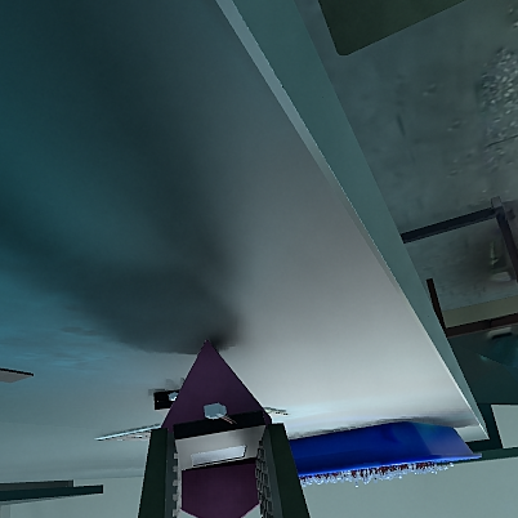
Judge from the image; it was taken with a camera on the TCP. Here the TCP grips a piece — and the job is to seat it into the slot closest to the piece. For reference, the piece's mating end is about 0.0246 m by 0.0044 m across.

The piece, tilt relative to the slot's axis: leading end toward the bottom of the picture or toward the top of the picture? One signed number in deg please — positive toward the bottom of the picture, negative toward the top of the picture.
12
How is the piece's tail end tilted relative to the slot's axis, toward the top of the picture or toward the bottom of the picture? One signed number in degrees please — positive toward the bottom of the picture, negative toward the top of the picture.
-12
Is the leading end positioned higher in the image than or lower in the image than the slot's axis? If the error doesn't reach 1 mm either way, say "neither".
neither
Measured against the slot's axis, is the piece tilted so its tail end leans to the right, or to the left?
right
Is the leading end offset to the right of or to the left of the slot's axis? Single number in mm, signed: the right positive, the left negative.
0
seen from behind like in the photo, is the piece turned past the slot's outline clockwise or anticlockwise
anticlockwise
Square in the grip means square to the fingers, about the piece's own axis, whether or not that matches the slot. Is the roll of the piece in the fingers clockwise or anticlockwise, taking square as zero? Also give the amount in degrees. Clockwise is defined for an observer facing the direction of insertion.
anticlockwise, 7 degrees
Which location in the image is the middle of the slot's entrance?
(217, 458)
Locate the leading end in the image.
(217, 456)
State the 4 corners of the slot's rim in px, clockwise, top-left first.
(179, 454), (255, 445), (257, 462), (180, 471)
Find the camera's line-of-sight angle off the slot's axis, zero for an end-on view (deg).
6 degrees
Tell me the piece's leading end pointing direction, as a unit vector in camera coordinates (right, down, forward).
[-0.04, 0.52, 0.85]
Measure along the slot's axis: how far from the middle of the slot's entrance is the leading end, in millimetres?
Hard to tell when looking along the axis: roughly 0 to 14 mm. A side view would help.
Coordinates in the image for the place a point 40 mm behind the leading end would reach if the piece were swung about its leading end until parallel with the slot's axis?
(203, 446)
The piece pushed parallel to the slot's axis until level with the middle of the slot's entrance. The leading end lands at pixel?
(218, 457)
